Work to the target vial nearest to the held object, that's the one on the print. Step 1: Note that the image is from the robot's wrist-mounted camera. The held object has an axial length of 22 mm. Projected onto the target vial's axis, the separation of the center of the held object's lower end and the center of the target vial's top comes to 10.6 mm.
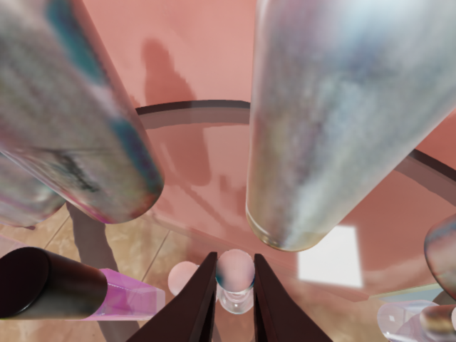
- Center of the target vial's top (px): (236, 286)
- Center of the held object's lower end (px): (238, 275)
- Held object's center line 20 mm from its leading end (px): (235, 270)
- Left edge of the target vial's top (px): (224, 286)
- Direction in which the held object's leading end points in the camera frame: [0.11, 0.46, 0.88]
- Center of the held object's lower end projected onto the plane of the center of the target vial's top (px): (238, 278)
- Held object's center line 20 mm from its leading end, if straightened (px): (238, 267)

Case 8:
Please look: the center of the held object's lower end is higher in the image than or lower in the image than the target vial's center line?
Higher

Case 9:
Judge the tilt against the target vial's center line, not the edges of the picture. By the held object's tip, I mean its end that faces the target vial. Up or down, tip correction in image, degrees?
Down 3°

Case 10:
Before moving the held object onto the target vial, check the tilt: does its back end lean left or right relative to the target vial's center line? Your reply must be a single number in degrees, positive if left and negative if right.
4

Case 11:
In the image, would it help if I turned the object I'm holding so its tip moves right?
No

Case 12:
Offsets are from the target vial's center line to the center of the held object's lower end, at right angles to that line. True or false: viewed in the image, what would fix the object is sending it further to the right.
False

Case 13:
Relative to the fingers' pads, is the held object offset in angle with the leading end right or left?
Right
